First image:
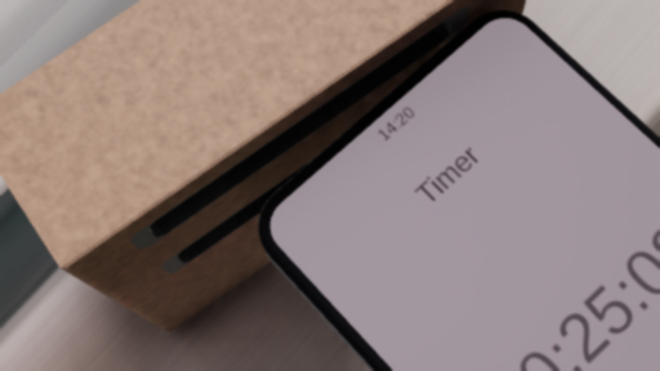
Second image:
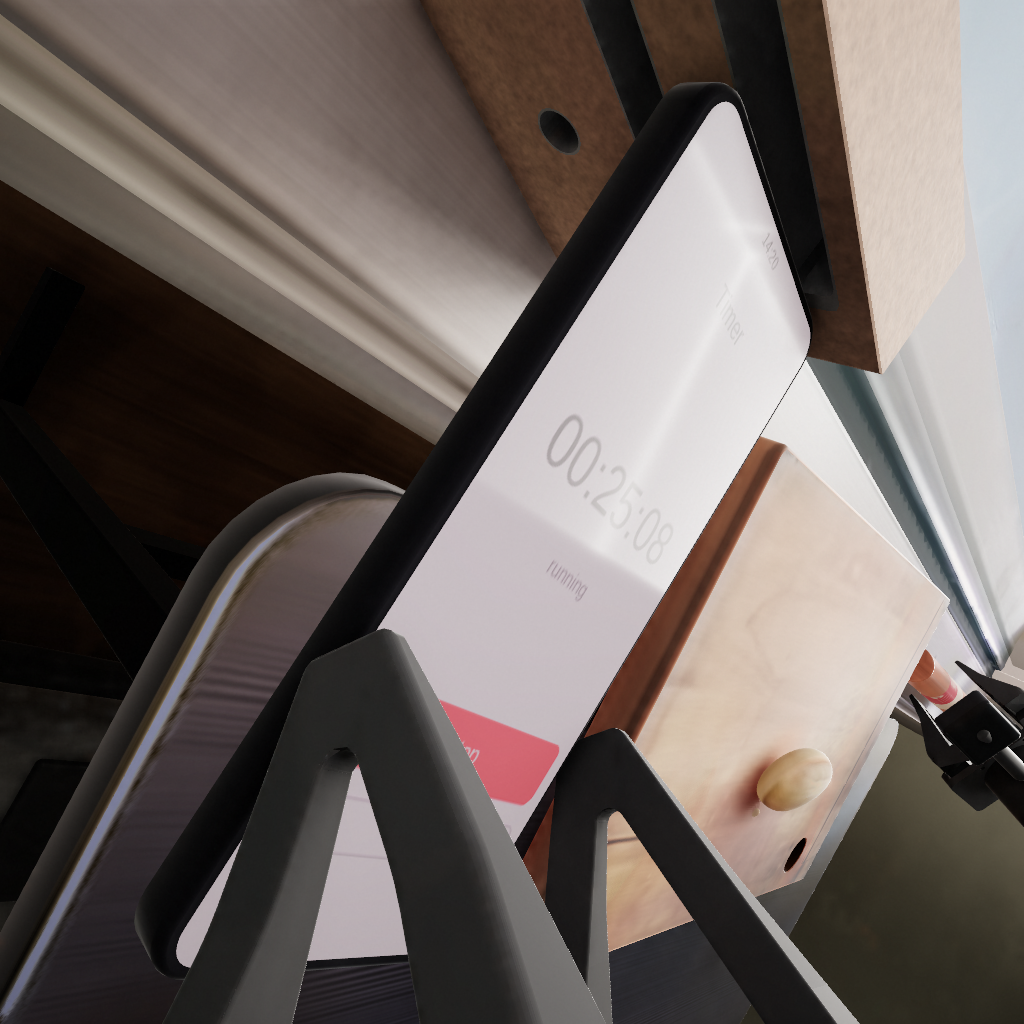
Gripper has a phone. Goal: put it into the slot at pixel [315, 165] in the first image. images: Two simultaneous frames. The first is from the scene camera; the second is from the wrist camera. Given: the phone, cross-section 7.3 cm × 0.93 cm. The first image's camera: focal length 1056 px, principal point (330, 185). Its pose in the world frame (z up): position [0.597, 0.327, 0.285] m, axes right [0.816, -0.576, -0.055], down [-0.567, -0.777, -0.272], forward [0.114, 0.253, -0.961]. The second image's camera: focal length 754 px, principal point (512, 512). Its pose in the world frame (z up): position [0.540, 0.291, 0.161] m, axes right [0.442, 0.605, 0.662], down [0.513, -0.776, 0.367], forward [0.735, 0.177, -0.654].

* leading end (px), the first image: (375, 111)
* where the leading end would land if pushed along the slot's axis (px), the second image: (777, 203)
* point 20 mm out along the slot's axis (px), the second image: (595, 205)
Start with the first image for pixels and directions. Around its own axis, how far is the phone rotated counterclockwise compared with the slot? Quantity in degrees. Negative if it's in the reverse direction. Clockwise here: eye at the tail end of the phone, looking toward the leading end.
-2
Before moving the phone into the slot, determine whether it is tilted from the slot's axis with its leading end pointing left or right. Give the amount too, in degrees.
7° left
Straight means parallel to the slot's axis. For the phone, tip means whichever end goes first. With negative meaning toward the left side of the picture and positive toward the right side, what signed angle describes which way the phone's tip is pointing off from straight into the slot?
-7°
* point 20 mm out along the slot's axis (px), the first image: (366, 234)
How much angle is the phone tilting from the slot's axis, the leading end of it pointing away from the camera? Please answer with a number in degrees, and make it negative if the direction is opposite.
0
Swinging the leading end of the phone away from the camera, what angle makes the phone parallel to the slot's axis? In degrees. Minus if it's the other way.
0
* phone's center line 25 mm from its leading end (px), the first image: (460, 195)
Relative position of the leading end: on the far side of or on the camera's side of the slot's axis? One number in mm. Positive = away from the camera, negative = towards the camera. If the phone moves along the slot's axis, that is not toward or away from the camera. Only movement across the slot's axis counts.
-22.4
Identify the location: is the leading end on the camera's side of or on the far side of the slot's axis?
camera's side
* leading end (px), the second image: (764, 221)
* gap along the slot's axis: 4.8 mm
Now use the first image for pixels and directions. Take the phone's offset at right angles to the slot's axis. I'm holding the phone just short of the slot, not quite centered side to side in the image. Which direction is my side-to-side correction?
Leftward.
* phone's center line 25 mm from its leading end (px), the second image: (697, 328)
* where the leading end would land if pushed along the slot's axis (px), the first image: (361, 93)
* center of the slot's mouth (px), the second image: (654, 135)
